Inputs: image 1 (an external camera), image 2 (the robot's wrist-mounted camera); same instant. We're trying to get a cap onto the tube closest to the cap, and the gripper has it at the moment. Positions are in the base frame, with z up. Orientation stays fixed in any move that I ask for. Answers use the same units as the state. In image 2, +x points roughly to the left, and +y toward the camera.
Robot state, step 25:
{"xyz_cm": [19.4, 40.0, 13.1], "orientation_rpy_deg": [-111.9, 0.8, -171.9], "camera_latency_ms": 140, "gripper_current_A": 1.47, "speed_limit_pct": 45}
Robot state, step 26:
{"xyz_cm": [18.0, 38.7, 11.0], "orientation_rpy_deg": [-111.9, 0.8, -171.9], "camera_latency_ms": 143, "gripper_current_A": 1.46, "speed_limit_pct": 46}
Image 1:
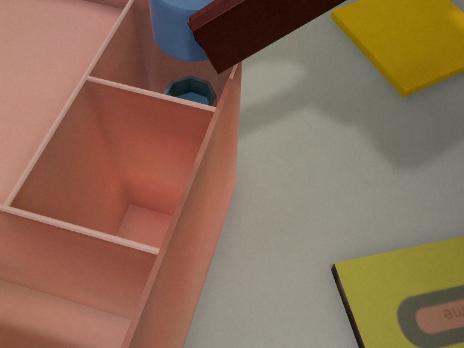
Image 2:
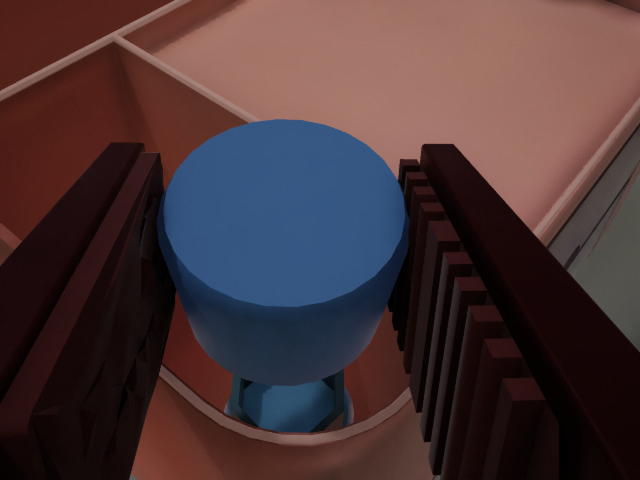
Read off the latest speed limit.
46%

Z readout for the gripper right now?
11.0
